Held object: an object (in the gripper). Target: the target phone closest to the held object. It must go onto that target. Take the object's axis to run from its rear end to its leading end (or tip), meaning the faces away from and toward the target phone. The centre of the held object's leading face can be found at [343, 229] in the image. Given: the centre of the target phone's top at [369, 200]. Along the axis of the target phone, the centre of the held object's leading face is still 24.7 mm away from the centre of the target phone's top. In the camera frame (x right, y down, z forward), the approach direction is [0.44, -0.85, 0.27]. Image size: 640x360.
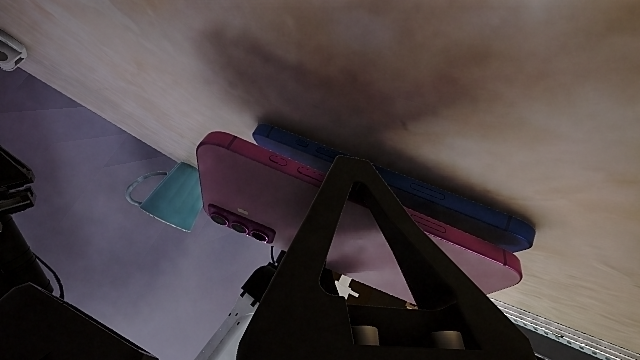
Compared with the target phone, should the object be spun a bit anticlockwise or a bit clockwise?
anticlockwise
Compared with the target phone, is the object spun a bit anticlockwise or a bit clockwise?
clockwise
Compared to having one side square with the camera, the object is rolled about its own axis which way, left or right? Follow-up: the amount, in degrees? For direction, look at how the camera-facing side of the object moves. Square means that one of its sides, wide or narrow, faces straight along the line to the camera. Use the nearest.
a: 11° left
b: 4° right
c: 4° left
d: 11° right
d
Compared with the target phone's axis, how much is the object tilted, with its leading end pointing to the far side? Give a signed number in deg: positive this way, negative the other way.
22
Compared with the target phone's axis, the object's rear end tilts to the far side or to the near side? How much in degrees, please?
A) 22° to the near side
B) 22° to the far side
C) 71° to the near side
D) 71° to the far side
A
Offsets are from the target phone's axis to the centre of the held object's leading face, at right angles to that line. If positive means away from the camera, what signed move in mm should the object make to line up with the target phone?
+18.1 mm
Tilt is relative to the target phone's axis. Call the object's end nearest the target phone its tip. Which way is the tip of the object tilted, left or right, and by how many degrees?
Left, 8 degrees
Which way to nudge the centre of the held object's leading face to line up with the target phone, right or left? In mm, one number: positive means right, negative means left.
6.1
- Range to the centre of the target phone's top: 16.8 cm
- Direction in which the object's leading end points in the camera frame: [0.29, -0.73, 0.62]
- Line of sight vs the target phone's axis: 74°
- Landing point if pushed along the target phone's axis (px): [363, 187]
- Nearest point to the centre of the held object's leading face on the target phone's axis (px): [352, 238]
